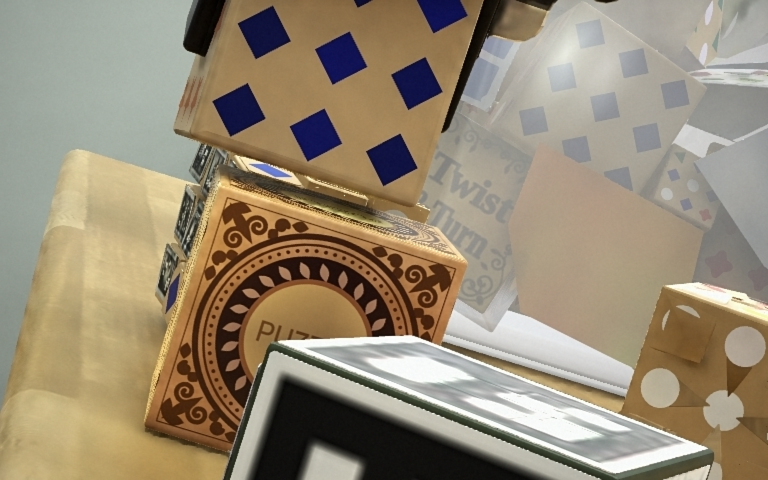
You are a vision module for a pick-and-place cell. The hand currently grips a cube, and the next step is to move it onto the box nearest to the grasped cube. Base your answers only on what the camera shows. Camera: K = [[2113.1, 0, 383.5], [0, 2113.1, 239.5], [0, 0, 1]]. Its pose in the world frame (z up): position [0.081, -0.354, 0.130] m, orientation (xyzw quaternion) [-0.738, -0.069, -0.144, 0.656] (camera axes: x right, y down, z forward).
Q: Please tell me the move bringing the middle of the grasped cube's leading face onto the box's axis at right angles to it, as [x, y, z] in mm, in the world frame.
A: [12.3, -17.4, 0.0]
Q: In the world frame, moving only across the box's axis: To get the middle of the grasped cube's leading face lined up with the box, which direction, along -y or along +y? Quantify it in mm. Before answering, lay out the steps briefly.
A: Move right ≈ 13.7 mm, along [1.00, -0.08, 0.00]
Move farther from the camera ≈ -16.4 mm, along [0.08, 1.00, 0.00]
y: 13.7 × -0.08 + -16.4 × 1.0 = -17.5 mm
=> 17.5 mm -y
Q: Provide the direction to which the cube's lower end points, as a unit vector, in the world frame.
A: [-0.01, -0.09, -1.00]
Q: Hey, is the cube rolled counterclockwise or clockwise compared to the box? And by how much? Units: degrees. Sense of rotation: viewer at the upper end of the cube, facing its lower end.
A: 4 degrees counterclockwise
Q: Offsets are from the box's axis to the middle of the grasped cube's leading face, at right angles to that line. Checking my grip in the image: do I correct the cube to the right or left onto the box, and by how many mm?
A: Right, 13.7 mm
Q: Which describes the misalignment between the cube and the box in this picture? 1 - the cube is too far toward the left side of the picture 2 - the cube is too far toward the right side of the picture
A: 1
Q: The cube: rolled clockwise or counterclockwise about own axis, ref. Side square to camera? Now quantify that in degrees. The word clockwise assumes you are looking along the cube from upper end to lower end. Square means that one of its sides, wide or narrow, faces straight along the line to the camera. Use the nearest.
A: 8 degrees counterclockwise
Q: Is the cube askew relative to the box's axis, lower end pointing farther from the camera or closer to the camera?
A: Closer
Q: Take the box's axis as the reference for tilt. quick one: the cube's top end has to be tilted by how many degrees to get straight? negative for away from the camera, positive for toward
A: +5°
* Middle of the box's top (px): (337, 207)
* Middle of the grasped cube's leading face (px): (288, 170)
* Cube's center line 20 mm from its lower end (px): (313, 91)
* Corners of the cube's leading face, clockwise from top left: (170, 133), (187, 137), (416, 211), (376, 199)
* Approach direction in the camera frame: [-0.30, 0.95, 0.10]
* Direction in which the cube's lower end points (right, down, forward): [-0.31, 0.95, 0.01]
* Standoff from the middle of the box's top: 3.4 mm
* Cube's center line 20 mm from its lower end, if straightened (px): (312, 91)
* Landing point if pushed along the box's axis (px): (283, 184)
